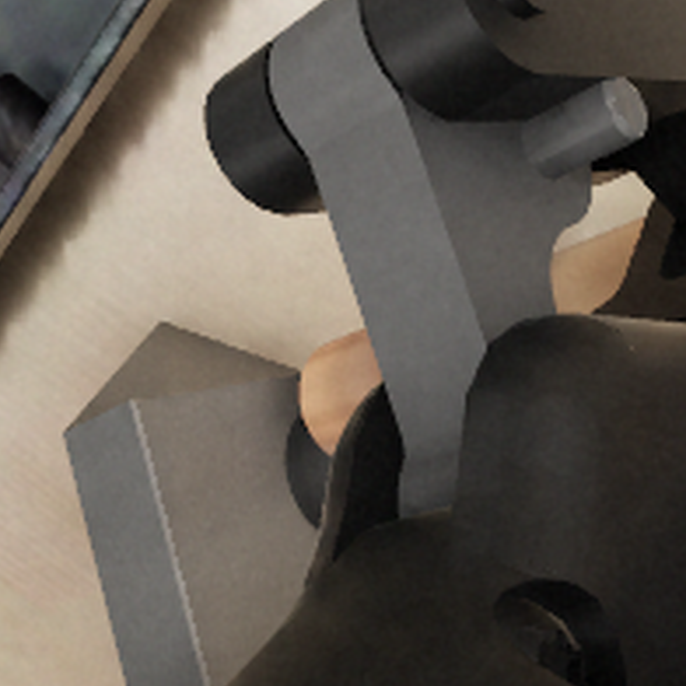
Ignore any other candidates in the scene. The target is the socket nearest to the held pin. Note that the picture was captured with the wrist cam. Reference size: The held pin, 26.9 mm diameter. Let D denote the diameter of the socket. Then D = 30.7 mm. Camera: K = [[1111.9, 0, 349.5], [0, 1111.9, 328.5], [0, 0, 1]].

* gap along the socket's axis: 5.6 mm
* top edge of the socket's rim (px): (316, 402)
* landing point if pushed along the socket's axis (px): (327, 410)
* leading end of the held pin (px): (344, 404)
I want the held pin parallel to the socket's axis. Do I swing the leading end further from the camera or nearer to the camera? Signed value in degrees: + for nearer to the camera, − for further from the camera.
4
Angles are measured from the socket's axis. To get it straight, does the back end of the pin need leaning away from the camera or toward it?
Away from the camera
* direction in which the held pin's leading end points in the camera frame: [-0.64, 0.26, 0.72]
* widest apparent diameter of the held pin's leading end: 124 px
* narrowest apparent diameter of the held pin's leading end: 92 px
